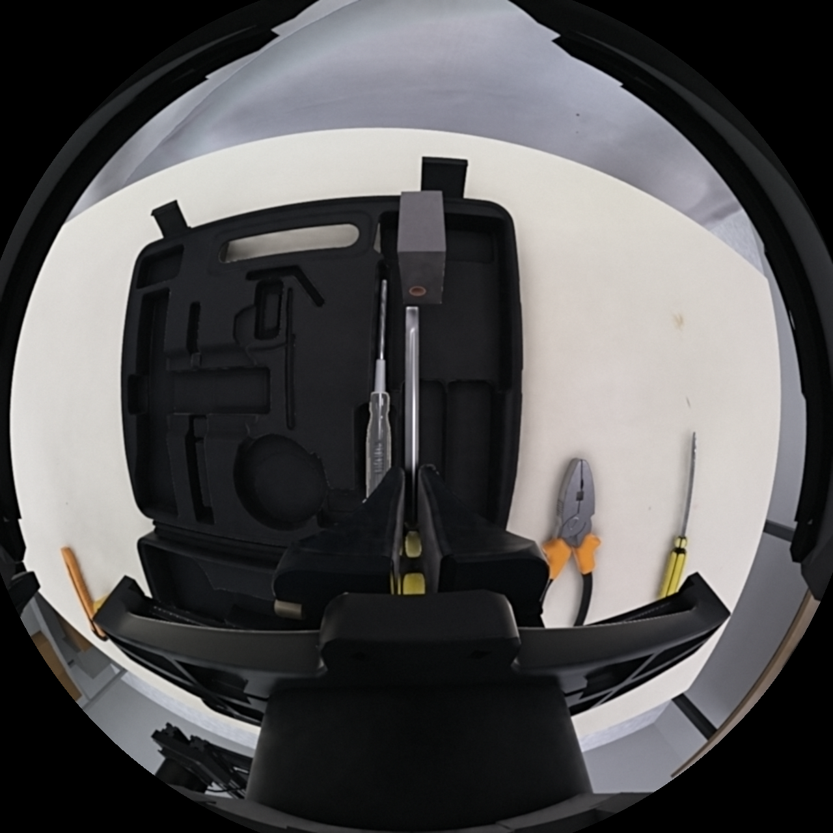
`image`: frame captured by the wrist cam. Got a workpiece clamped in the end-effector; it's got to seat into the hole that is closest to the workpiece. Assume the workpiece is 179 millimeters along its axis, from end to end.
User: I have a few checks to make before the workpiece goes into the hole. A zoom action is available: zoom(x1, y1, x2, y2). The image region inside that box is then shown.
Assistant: zoom(360, 260, 480, 380)
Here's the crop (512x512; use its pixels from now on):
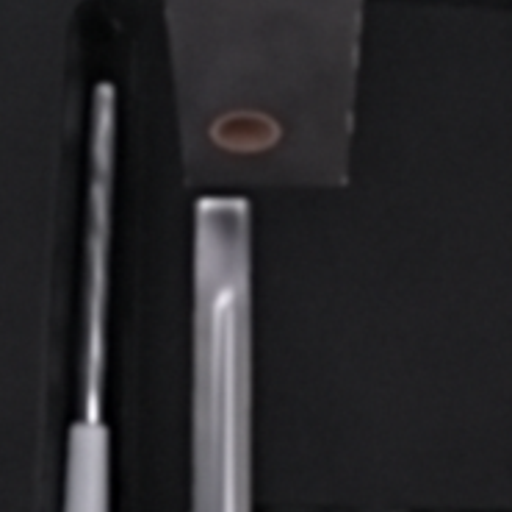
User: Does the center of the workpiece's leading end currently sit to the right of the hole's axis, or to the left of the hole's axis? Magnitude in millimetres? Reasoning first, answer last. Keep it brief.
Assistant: Leading end at (222,203), hole at (245,132)
Gap along the axis ≈ 4.6 mm
Pushed straight in, it lands at (223,164)
Its miss has a component of 21.8 px left
Scale that way ≈ 10.25 px/mm
Offset = 21.8 / 10.25 = 2.1 mm
Answer: Left, 2.1 mm
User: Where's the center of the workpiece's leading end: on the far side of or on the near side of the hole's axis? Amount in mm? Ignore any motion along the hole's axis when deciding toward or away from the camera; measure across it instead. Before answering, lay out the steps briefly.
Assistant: Leading end at (222,203), hole at (245,132)
Gap along the axis ≈ 4.6 mm
Pushed straight in, it lands at (223,164)
Its miss has a component of 32.9 px to the far side
Scale that way ≈ 5.65 px/mm
Offset = 32.9 / 5.65 = 5.8 mm
Answer: Far side, 5.8 mm
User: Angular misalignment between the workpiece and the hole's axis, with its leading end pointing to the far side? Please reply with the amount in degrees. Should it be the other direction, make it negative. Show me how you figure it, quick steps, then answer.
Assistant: If it were straight, the workpiece would be seen about 58° from end-on
It's seen about 68° from end-on
Its back end leans 68 - 58 = 10° to the far side, so its leading end points to the near side
Answer: -10
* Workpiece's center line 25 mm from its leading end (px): (221,450)
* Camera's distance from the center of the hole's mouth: 12.8 cm
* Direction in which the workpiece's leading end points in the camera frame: [0.00, -1.00, 0.03]
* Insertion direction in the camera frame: [0.01, -0.98, 0.20]
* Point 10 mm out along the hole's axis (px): (244,219)
